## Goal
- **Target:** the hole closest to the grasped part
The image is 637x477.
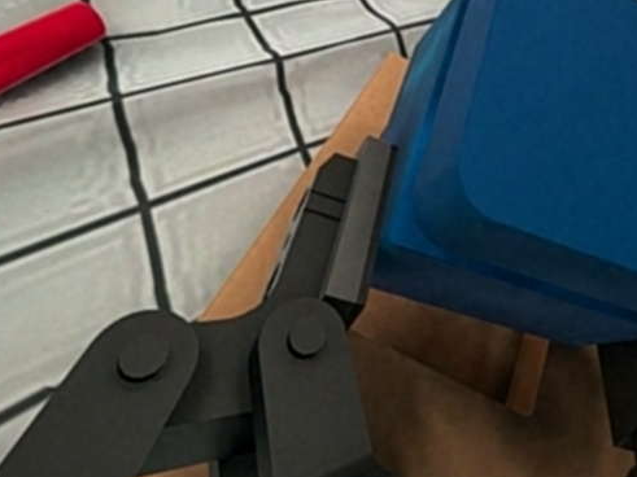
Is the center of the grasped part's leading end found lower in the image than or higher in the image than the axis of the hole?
Higher
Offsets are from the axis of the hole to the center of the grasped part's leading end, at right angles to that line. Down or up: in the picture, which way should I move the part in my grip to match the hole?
down
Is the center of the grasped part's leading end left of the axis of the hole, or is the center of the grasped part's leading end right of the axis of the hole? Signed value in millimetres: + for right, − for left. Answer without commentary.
3
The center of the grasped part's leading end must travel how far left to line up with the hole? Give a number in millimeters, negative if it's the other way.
3
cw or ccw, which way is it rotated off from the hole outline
ccw
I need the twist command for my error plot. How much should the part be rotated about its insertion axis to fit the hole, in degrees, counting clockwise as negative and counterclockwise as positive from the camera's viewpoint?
-12°
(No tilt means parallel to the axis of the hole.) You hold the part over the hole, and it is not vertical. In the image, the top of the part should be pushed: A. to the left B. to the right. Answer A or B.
A
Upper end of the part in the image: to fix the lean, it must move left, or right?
left
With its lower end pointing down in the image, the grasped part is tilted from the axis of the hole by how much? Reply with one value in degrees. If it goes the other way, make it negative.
-9
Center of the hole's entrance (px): (459, 228)
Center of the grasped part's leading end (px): (490, 182)
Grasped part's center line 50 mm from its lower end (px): (598, 115)
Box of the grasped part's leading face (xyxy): [332, 41, 595, 348]
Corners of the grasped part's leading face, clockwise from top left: (416, 41), (595, 119), (577, 348), (332, 277)
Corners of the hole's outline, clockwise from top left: (407, 91), (585, 182), (531, 419), (281, 294)
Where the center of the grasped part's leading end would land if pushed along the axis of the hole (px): (472, 207)
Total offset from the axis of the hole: 8 mm
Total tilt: 12 deg
